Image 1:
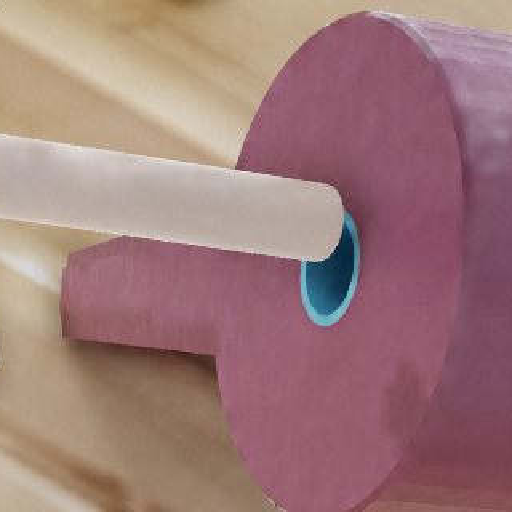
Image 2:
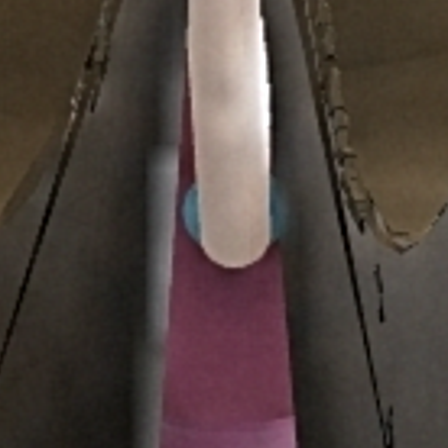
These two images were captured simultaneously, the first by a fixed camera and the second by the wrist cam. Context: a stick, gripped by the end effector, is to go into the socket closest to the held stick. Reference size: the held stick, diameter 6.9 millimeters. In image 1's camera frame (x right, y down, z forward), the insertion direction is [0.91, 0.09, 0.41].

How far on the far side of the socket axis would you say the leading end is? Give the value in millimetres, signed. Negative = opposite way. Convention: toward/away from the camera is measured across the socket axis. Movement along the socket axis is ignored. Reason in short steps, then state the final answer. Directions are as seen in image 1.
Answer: Image 1: leading end at (325, 223), socket at (329, 266)
Image 2: leading end at (235, 237), socket at (236, 208)
Let g be the gap along the axis, d the offset away from image 1's camera, and s the offset downward in image 1
s ≈ -3.8 mm
In image 1 it looks 0.9 mm out along the axis: 0.88 g + 0.48 d = 0.9
In image 2 it looks -0.1 mm across the axis (right is positive): 0.76 d - 0.65 s = -0.1
Solving: g = 2.9 mm, d = -3.4 mm
Answer: -3.4

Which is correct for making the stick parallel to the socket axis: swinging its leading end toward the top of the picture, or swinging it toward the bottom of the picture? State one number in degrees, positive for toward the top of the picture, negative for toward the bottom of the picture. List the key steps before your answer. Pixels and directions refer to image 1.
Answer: Leading end at (325, 223)
20 mm back along its center line: (126, 194)
If it were straight, that would be at (123, 198)
The difference has a component of 3.9 px toward the top of the picture
At about 11.59 px/mm, that's 3.9 / 11.59 = 0.3 mm
Its tail end leans asin(0.3 / 20) = 1° that way, so its leading end points toward the bottom of the picture
Answer: 1

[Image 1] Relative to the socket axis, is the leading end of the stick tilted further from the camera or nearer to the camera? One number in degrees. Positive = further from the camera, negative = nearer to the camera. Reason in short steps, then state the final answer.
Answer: Leading end at (325, 223)
20 mm back along its center line: (126, 194)
If it were straight, that would be at (123, 198)
The difference has a component of 3.2 px nearer to the camera
At about 4.86 px/mm, that's 3.2 / 4.86 = 0.7 mm
Its tail end leans asin(0.7 / 20) = 2° that way, so its leading end points further from the camera
Answer: 2

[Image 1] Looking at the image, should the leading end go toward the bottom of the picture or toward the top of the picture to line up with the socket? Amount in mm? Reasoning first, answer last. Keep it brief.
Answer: Leading end at (325, 223), socket at (329, 266)
Gap along the axis ≈ 2.9 mm
Pushed straight in, it lands at (353, 227)
Its miss has a component of 42.2 px toward the top of the picture
Scale that way ≈ 11.11 px/mm
Offset = 42.2 / 11.11 = 3.8 mm
Answer: 3.8 mm down
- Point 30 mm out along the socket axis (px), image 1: (27, 230)
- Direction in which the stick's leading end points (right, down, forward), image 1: [0.89, 0.11, 0.44]
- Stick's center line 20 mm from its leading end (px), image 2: (230, 121)
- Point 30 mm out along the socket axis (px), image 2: (232, 22)
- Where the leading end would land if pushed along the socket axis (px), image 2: (235, 253)
